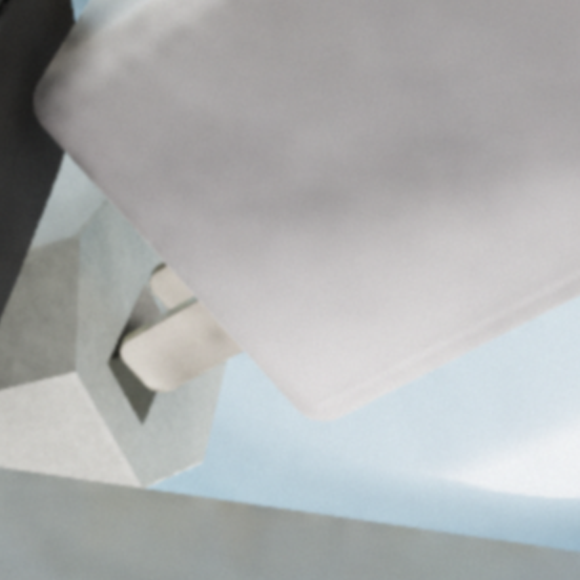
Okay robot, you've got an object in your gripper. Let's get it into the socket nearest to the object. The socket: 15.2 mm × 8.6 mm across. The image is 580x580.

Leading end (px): (150, 334)
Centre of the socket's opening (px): (143, 352)
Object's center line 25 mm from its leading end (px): (336, 227)
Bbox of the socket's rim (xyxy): [107, 282, 177, 426]
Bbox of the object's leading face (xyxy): [111, 273, 186, 398]
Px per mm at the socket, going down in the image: 9.2
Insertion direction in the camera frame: [-0.87, 0.24, 0.42]
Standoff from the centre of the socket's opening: 4.0 mm
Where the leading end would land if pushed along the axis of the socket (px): (118, 342)
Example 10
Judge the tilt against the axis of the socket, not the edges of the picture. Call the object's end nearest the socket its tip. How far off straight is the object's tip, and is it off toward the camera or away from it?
6°, away from the camera
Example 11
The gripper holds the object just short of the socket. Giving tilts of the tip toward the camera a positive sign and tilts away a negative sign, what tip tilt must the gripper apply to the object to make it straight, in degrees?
+6°
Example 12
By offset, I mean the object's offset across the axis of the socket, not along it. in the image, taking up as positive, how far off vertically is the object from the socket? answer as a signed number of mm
+1.7 mm
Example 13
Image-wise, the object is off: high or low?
High
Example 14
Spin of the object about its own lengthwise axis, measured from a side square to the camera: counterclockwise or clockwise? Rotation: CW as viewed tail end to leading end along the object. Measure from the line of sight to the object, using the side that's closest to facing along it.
Counterclockwise
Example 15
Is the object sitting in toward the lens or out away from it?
in
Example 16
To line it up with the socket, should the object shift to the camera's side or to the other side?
the other side
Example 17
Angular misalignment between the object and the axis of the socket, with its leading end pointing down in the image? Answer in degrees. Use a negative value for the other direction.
+13
